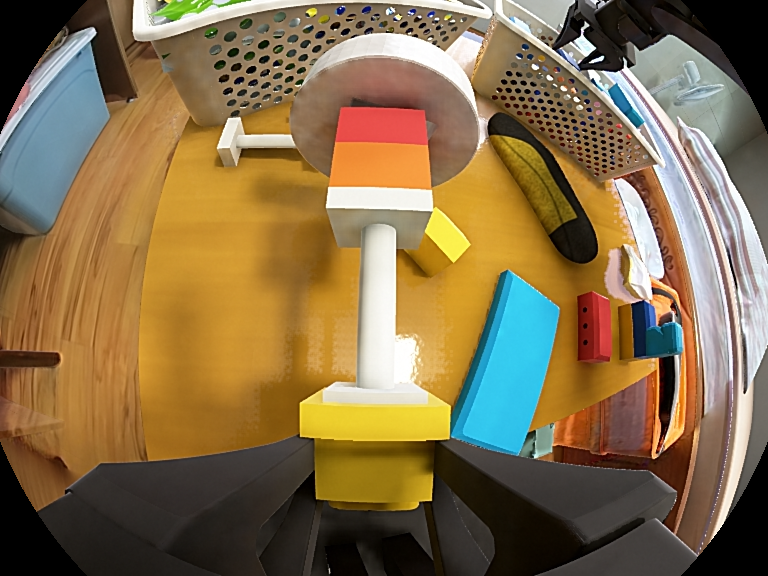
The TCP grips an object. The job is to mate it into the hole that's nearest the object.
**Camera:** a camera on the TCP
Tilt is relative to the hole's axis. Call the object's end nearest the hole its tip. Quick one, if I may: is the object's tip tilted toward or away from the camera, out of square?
Toward

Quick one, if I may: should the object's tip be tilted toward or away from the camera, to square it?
Away

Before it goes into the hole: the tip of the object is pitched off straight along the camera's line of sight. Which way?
Toward the lens

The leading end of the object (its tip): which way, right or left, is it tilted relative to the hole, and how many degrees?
Left, 5°

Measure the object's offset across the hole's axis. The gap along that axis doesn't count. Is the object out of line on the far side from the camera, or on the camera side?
On the camera side, 6.5 mm.

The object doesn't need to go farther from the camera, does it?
Yes, it does.

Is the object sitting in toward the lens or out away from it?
in

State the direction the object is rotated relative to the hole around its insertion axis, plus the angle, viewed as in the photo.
counterclockwise, 16°

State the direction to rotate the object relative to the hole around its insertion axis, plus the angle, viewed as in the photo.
clockwise, 16°

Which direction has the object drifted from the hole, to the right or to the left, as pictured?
It has drifted to the left.

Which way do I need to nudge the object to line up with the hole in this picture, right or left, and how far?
Right, 0.7 mm
